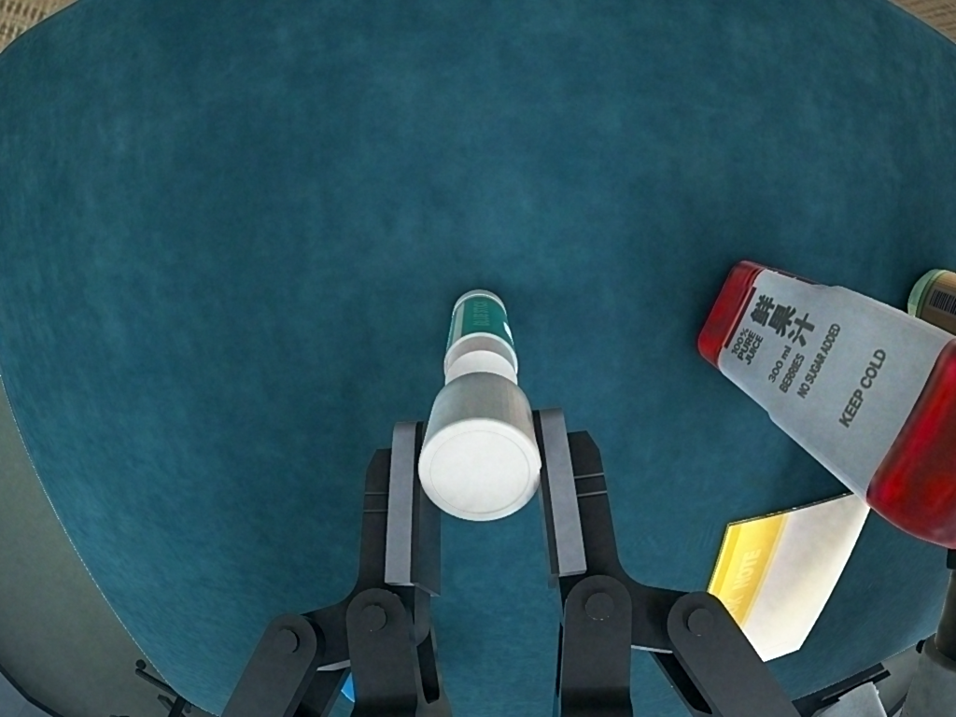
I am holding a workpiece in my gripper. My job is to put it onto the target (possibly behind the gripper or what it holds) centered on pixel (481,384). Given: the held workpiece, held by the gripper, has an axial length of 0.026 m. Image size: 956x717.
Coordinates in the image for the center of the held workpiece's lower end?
x=481, y=418
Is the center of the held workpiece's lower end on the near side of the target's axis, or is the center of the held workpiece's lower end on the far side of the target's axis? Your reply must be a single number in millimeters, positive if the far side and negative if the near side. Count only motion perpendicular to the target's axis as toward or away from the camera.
-2
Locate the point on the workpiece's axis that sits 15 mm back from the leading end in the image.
x=480, y=447
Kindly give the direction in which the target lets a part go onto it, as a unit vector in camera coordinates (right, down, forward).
[0.00, -0.34, 0.94]
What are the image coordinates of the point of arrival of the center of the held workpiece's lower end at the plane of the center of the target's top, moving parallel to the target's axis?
x=481, y=380
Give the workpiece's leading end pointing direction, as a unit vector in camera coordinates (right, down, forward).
[0.02, -0.32, 0.95]
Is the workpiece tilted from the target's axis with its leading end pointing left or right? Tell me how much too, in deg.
1 degree right
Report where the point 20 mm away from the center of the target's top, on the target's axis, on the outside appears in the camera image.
x=481, y=414
